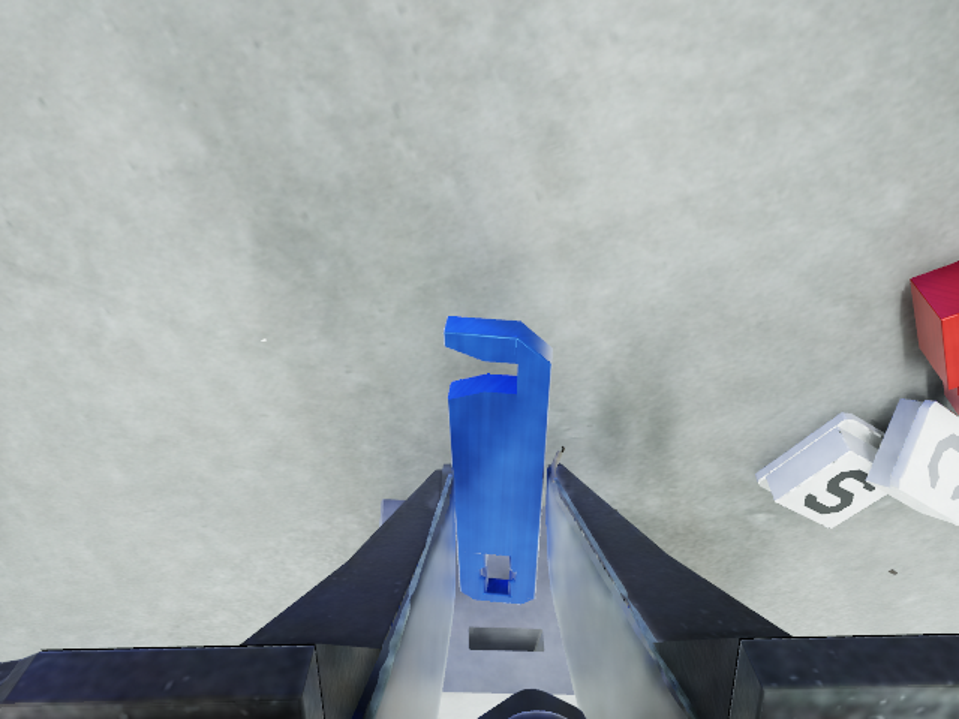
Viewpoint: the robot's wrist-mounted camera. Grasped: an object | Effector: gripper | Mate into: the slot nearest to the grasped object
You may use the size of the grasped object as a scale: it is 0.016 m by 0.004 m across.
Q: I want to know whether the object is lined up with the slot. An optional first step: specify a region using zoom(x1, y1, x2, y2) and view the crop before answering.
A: zoom(270, 350, 620, 700)
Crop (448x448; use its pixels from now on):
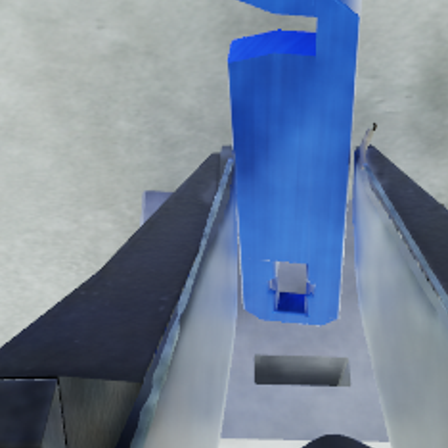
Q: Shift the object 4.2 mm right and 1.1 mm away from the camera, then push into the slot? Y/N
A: No. Swing the object's back end 6° right and 3° away from the camera, pivoting on its leading end. Roll it 9° counterclockwise, as seen from its back end. Then make that move, and push it straight in.
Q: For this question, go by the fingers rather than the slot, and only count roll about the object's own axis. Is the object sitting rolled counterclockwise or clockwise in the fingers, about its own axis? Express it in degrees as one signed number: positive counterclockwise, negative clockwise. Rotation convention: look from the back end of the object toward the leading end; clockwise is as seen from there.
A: -8
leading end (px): (291, 313)
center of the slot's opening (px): (302, 370)
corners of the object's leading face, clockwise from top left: (255, 298), (331, 306), (329, 328), (252, 319)
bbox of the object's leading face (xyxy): [252, 298, 331, 328]
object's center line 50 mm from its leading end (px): (292, 122)
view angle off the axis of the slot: 29°
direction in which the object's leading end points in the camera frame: [0.02, 0.72, 0.69]
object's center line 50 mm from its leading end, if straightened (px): (337, 115)
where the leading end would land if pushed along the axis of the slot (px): (278, 369)
